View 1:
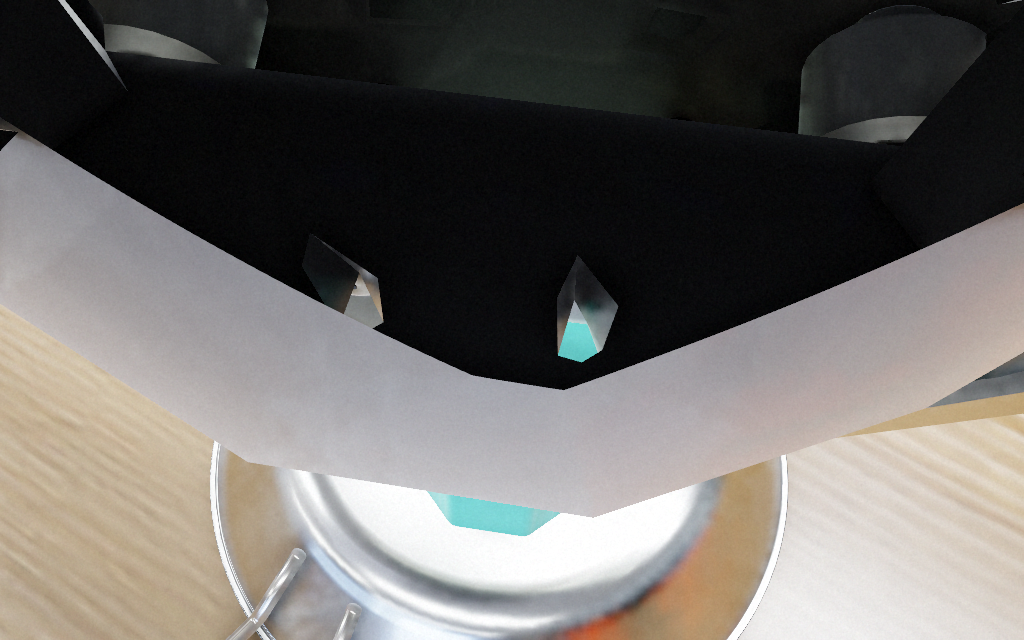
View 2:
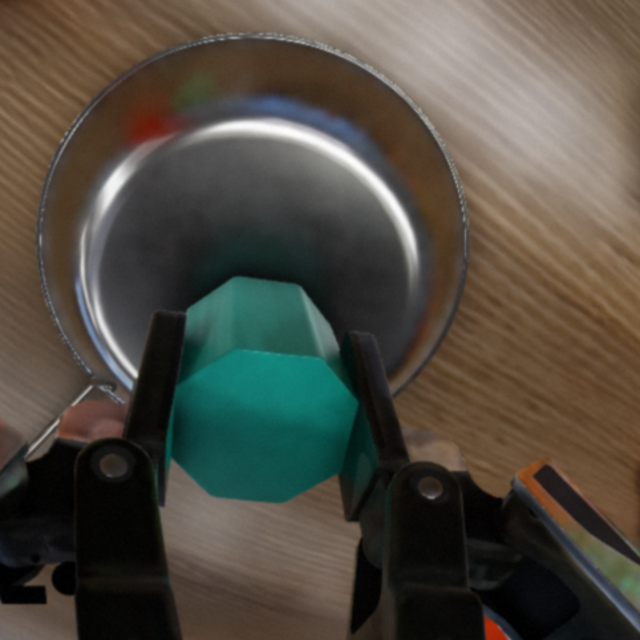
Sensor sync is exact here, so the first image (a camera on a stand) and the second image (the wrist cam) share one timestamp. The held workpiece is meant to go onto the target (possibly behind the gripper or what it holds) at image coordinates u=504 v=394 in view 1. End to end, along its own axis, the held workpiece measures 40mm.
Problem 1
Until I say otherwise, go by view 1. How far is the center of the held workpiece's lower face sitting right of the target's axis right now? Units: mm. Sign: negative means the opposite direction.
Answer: 0.8

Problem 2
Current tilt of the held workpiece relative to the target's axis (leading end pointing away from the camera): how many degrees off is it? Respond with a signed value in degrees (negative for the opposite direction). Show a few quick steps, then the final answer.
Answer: If it were straight, the held workpiece would be seen about 24° from end-on
It's seen about 24° from end-on
Its rear end leans 24 - 24 = 0°
Answer: 0

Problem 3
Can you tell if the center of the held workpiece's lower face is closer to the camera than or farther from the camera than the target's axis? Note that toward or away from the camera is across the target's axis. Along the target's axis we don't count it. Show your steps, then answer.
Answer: View 1: leading end at x=505, y=446, target at x=504, y=394
View 2: leading end at x=255, y=344, target at x=255, y=292
Let g be the gap along the axis, d the offset away from view 1's camera, and s the offset to the right in view 1
s ≈ 0.8 mm
In view 1 it looks -10.7 mm out along the axis: 0.46 g + 0.89 d = -10.7
In view 2 it looks 13.7 mm out along the axis: 0.36 g - 0.93 d + 0.1 s = 13.7
Solving: g = 2.9 mm, d = -13.5 mm
Answer: closer

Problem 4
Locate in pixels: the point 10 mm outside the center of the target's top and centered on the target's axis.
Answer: x=505, y=372

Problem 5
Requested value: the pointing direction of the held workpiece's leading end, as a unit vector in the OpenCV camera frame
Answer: [-0.04, 0.53, 0.85]

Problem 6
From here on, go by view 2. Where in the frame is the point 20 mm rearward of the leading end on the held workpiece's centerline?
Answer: x=258, y=383

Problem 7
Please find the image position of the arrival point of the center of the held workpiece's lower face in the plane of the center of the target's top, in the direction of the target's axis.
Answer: x=255, y=339

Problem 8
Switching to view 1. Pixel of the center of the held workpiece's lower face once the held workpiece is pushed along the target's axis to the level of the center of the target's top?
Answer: x=505, y=452

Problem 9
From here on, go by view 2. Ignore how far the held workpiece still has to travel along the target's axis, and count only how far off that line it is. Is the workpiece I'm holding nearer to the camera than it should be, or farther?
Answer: It's farther than it should be.

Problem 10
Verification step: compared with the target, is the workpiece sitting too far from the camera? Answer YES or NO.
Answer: YES
